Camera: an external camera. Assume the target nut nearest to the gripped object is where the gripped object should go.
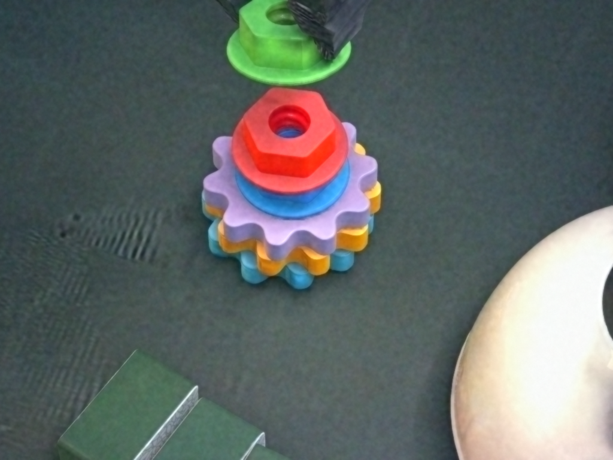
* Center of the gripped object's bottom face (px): (289, 52)
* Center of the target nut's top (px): (289, 120)
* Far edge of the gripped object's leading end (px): (289, 18)
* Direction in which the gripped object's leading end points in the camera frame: [0.02, 0.78, 0.63]
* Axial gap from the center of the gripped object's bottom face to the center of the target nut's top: 30.4 mm
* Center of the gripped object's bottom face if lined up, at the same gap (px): (289, 53)
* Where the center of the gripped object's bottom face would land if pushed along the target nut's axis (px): (289, 119)
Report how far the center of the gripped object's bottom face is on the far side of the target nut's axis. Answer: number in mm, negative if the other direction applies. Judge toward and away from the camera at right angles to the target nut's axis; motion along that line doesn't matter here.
0.4
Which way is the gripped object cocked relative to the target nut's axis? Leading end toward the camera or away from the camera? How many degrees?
Toward, 16°
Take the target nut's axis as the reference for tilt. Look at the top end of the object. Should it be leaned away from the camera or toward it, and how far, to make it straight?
Toward the camera, 16 degrees
